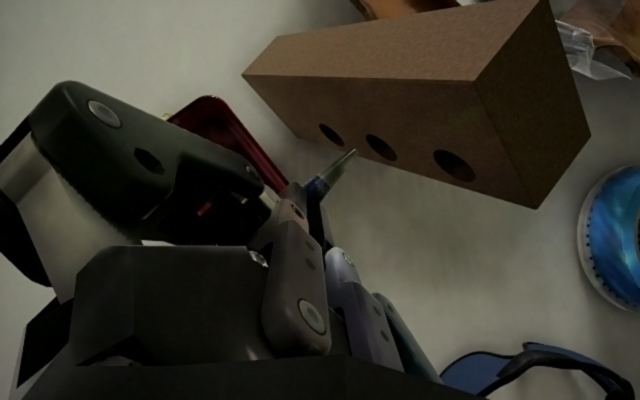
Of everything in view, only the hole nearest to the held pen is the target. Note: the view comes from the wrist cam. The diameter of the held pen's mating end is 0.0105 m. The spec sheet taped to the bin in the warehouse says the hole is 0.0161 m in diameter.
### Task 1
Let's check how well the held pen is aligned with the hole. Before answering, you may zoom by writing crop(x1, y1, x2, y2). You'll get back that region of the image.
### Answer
crop(270, 90, 400, 220)
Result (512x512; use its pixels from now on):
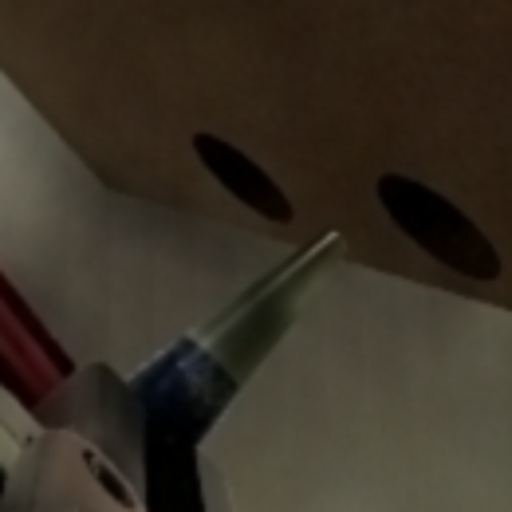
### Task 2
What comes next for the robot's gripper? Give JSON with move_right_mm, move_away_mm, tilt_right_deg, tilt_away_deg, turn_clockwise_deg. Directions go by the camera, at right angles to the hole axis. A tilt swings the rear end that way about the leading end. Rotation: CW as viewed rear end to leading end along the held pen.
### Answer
{"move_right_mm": 7.3, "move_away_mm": -2.4, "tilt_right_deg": 5, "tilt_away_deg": -3, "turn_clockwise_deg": 0}
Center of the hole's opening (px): [437, 228]
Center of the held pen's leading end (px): [339, 237]
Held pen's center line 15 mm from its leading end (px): [238, 337]
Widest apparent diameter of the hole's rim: 155 px
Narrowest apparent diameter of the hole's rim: 53 px
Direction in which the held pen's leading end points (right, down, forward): [0.70, -0.70, 0.09]
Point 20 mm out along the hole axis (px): [317, 372]
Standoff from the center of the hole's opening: 6.8 mm
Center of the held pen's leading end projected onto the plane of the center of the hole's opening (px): [379, 189]
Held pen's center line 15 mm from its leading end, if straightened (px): [248, 344]
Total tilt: 6°
